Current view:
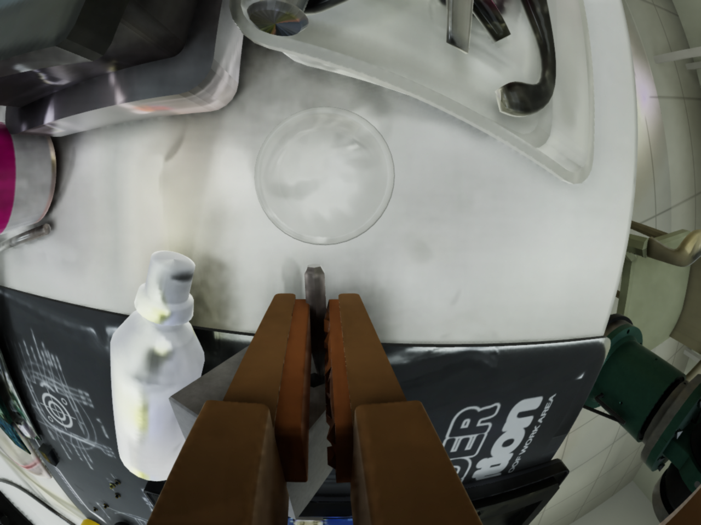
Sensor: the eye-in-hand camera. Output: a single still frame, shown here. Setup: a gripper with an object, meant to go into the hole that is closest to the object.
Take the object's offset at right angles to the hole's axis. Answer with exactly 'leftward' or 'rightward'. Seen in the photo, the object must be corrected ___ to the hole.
leftward
